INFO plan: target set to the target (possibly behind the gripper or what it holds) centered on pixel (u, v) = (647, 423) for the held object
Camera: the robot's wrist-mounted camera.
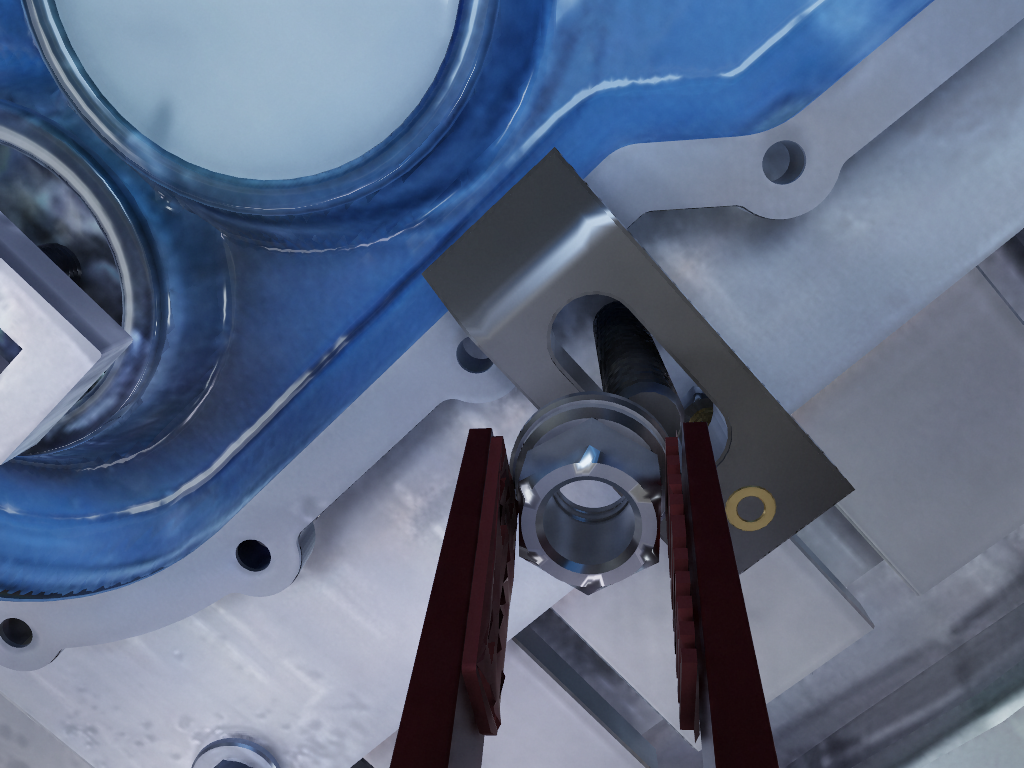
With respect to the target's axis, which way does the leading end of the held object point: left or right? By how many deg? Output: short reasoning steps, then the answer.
Leading end at [592, 471]
20 mm back along its center line: [589, 513]
If it were straight, that would be at [596, 516]
The difference has a component of 6.8 px left
At about 5.9 px/mm, that's 6.8 / 5.9 = 1.2 mm
Its tail end leans asin(1.2 / 20) = 3° that way, so its leading end points right
Final answer: Right, 3°
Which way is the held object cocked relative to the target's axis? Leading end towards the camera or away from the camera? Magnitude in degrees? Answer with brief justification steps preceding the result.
If it were straight, the held object would be seen about 23° from end-on
It's seen about 21° from end-on
Its tail end leans 23 - 21 = 2° towards the camera, so its leading end points away from the camera
Final answer: Away, 2°
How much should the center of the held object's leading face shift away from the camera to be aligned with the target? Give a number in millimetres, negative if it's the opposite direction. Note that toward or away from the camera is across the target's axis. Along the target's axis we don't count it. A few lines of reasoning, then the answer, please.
Leading end at [592, 471], target at [647, 423]
Gap along the axis ≈ 2.8 mm
Pushed straight on, it lands at [592, 465]
Its miss has a component of 32.5 px away from the camera
Scale that way ≈ 4.84 px/mm
Offset = 32.5 / 4.84 = 6.7 mm
Final answer: -6.7
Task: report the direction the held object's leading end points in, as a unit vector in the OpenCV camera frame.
[0.12, -0.26, 0.96]
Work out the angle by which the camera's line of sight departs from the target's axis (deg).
20°
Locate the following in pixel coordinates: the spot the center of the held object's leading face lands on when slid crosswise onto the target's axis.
[649, 427]
